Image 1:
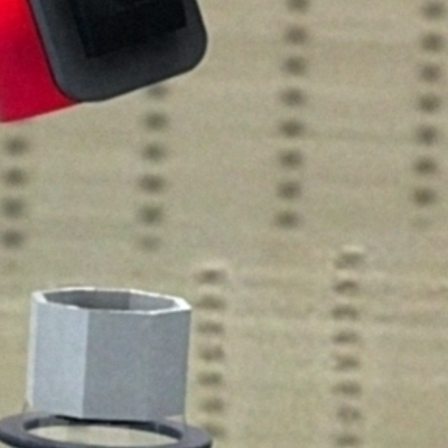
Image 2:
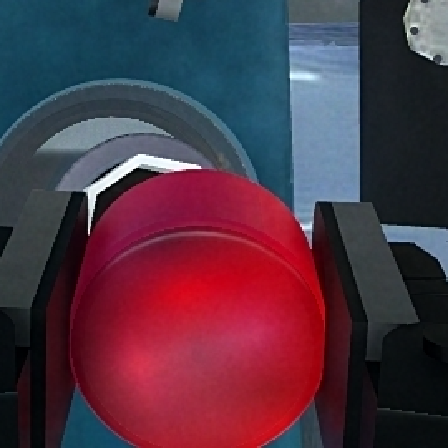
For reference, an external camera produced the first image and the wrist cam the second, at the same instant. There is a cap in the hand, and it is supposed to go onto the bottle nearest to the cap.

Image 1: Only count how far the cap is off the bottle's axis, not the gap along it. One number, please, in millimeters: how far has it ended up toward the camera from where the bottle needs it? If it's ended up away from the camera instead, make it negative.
+3.7 mm
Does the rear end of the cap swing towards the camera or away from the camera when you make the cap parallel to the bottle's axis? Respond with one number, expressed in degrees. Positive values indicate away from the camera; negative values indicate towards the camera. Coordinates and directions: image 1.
-1
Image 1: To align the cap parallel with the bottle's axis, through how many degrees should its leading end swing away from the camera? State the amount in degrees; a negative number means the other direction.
1
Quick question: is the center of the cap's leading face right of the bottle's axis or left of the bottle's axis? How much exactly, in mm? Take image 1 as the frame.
4.2 mm left
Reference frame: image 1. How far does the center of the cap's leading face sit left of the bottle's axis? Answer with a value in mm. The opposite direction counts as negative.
4.2
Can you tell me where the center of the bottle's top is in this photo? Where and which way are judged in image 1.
(111, 300)
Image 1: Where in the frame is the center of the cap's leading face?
(95, 92)
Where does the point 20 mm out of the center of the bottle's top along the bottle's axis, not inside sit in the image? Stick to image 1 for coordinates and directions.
(119, 166)
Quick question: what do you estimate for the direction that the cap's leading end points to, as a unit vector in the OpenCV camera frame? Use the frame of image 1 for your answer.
[0.30, 0.95, 0.09]
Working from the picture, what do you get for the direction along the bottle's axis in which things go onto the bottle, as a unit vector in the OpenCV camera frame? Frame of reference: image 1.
[-0.06, 0.99, 0.12]
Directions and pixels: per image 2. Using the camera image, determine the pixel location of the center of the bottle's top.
(155, 233)
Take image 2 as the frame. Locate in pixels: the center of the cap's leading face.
(197, 280)
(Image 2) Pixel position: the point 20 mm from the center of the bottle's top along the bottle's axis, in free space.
(170, 237)
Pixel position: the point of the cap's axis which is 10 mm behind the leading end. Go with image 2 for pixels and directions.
(198, 314)
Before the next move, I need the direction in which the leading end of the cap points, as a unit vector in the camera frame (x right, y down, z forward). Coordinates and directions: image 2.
[0.01, -0.22, 0.98]
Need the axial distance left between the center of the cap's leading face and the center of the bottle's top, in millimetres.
31.2
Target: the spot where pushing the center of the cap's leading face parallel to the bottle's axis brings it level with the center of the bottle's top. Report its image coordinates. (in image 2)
(170, 267)
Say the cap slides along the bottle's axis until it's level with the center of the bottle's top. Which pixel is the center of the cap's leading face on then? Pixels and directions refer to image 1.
(82, 302)
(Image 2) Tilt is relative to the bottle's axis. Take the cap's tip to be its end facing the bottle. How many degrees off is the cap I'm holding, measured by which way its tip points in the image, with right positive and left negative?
7°
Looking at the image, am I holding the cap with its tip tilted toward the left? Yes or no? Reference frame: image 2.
No
